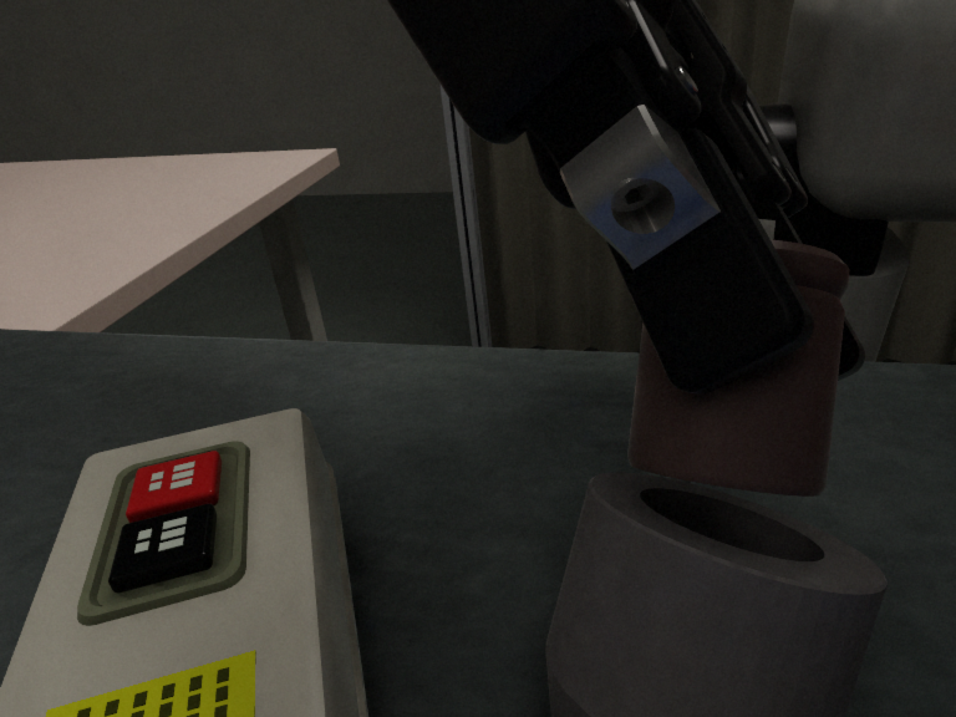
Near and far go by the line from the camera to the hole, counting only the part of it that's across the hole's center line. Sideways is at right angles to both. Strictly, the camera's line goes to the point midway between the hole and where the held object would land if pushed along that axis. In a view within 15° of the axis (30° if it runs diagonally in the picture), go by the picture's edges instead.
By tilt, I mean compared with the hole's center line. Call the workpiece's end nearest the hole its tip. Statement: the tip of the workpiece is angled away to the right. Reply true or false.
true
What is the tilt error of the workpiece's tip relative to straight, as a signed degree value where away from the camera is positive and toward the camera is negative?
-4.5°
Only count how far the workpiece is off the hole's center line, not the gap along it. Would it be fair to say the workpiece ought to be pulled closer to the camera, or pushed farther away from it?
pushed
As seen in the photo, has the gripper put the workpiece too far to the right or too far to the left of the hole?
It has put it too far to the left.
